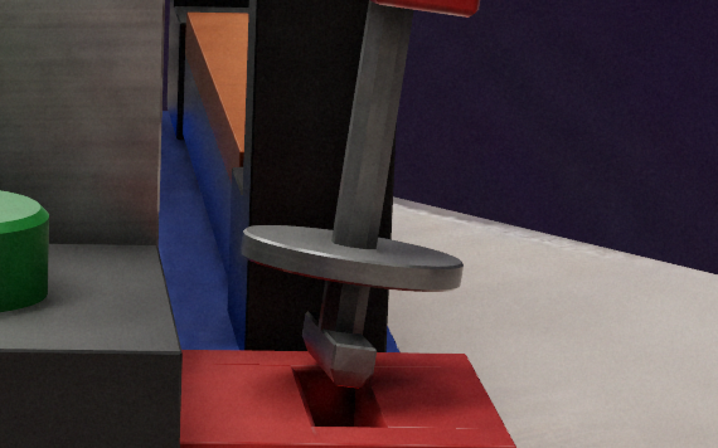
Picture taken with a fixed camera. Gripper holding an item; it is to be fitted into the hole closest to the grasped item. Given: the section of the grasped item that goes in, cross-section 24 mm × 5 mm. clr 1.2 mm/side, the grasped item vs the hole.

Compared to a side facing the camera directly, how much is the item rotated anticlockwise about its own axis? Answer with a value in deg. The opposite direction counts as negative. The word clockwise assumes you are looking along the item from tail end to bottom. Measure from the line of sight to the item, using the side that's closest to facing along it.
10
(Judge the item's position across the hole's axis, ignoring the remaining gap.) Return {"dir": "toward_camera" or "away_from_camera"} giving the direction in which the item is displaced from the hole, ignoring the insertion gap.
{"dir": "away_from_camera"}
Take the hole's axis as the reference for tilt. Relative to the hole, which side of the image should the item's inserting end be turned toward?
Right
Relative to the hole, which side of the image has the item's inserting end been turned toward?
Left
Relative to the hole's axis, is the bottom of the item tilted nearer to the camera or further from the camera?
nearer
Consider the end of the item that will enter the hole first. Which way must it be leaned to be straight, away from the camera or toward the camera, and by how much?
Away from the camera, 6°
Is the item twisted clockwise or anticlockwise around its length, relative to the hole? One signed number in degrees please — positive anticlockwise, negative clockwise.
2
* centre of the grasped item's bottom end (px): (334, 370)
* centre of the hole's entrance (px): (337, 395)
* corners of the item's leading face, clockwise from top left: (301, 351), (338, 356), (368, 391), (329, 386)
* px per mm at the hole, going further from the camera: 2.2
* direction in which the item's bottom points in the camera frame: [-0.15, 0.98, 0.17]
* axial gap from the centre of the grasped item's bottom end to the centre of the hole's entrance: 2 mm
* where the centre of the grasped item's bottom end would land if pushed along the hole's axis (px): (333, 388)
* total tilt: 9 degrees
